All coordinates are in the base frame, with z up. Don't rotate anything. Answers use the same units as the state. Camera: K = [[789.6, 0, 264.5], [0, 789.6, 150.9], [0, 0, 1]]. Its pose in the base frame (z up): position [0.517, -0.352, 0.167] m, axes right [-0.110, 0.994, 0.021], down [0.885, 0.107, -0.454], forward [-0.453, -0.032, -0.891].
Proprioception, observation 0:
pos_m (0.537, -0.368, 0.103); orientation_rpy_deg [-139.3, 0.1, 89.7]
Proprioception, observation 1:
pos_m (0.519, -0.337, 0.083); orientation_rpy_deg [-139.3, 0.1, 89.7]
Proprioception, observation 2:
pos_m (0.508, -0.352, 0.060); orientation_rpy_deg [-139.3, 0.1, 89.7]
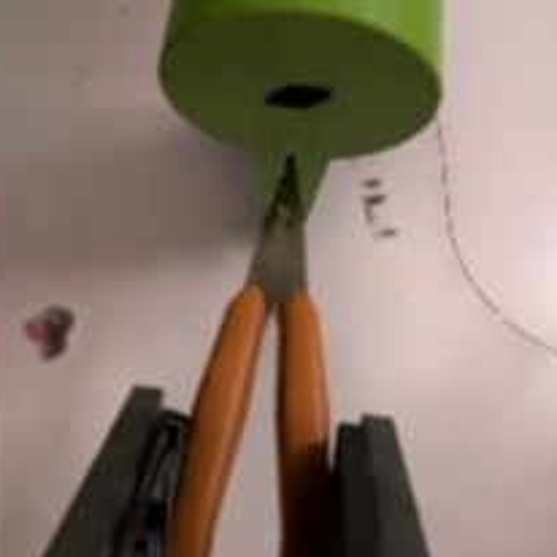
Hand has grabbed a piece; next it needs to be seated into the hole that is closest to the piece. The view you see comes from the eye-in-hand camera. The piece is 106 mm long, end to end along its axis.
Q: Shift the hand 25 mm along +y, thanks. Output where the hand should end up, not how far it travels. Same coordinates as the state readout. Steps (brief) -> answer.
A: Now at (0.508, -0.352, 0.060)
Move by (0.000, 0.025, 0.000)
x: 0.508 + 0.000 = 0.508
y: -0.352 + 0.025 = -0.327
z: 0.060 + 0.000 = 0.060
Answer: (0.508, -0.327, 0.060)

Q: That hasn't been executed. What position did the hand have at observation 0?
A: (0.537, -0.368, 0.103)

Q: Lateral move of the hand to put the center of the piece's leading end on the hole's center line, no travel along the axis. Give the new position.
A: (0.508, -0.352, 0.068)
